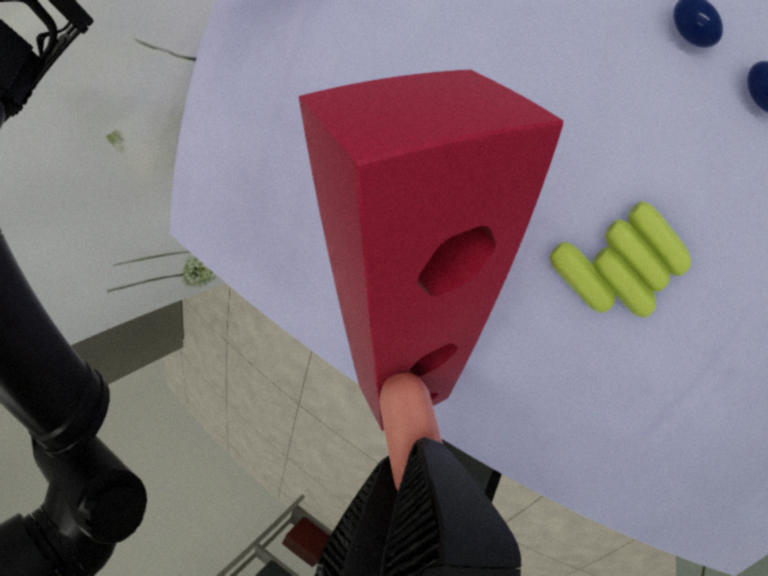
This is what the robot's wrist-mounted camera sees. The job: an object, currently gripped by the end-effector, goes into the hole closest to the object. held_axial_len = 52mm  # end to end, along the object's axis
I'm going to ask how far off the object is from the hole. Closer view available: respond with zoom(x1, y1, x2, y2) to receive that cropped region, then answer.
zoom(310, 290, 490, 470)
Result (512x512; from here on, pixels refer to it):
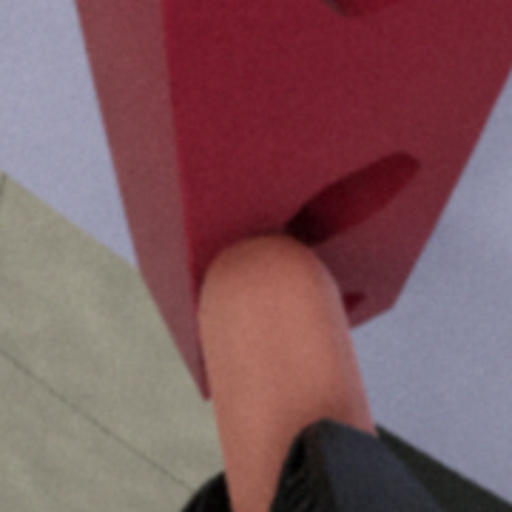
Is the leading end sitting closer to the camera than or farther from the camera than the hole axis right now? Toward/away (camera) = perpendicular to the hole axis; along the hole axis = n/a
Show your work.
Leading end at (257, 254), hole at (349, 203)
Gap along the axis ≈ 1.8 mm
Pushed straight in, it lands at (251, 244)
Its miss has a component of 13.6 px closer to the camera
Scale that way ≈ 1.95 px/mm
Offset = 13.6 / 1.95 = 7.0 mm
Answer: closer
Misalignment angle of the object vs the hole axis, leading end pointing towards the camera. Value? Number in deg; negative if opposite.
-10
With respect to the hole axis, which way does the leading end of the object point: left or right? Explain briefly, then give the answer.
Leading end at (257, 254)
20 mm back along its center line: (284, 378)
If it were straight, that would be at (322, 369)
The difference has a component of 35.0 px left
At about 7.11 px/mm, that's 35.0 / 7.11 = 4.9 mm
Its back end leans asin(4.9 / 20) = 14° that way, so its leading end points right
Answer: right
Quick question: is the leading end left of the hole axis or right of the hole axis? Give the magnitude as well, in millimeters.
16.1 mm left
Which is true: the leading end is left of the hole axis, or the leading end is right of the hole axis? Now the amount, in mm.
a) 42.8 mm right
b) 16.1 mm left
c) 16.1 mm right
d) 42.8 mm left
b
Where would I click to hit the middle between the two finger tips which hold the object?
(293, 451)
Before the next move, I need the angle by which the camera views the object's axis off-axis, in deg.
64
